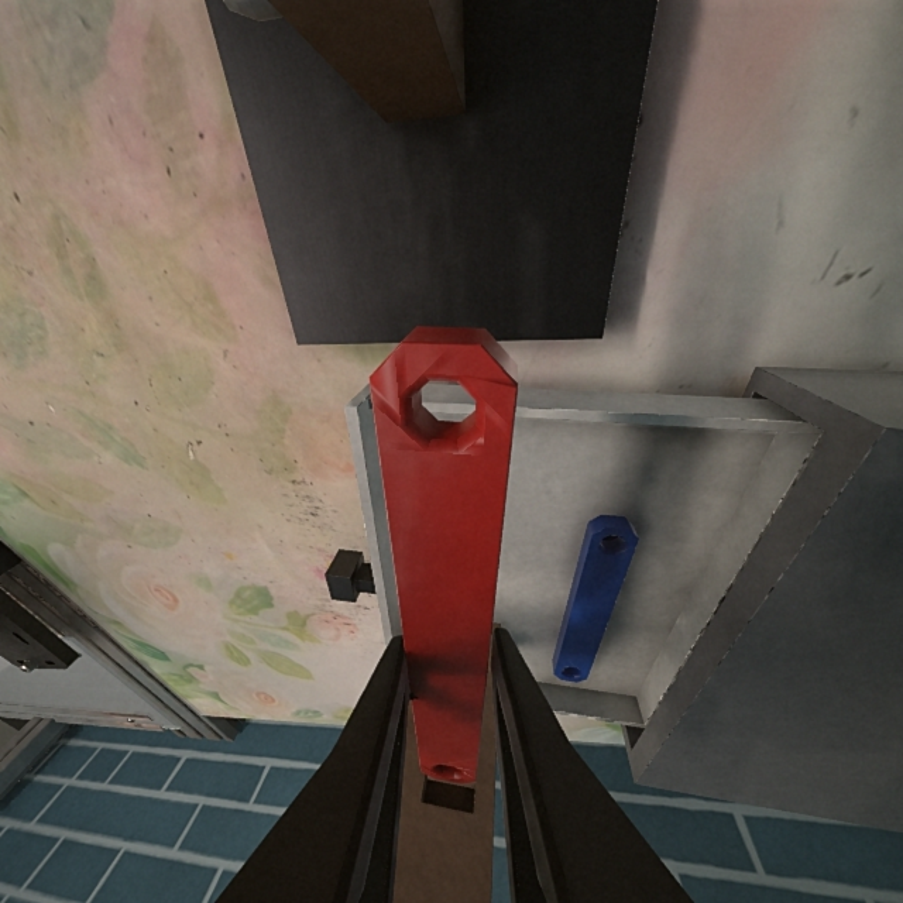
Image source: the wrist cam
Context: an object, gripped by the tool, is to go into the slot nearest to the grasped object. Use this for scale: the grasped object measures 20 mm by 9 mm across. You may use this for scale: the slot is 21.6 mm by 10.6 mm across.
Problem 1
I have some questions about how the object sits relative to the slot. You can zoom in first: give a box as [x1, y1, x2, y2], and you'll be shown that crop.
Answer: [360, 660, 580, 880]
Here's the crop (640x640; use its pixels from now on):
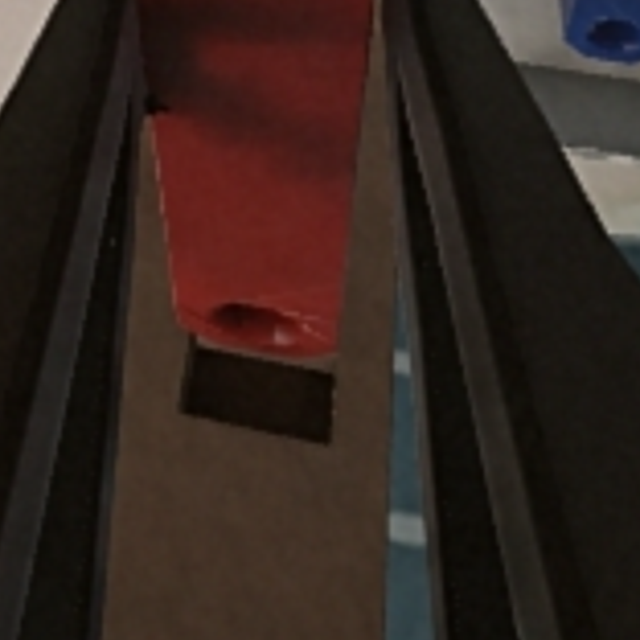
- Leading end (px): (261, 306)
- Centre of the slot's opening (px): (258, 378)
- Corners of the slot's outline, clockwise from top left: (192, 315), (337, 344), (330, 446), (176, 413)
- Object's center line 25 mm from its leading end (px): (260, 227)
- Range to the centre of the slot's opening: 20.1 cm
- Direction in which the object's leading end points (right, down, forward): [0.00, 0.85, 0.53]
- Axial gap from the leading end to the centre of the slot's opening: 26.2 mm
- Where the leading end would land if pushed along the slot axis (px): (262, 380)
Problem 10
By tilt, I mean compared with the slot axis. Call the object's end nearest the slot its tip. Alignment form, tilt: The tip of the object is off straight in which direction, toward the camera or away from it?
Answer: The tip is off straight by 2° away from the camera.
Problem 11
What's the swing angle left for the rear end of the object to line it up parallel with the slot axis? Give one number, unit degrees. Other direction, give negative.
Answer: 0
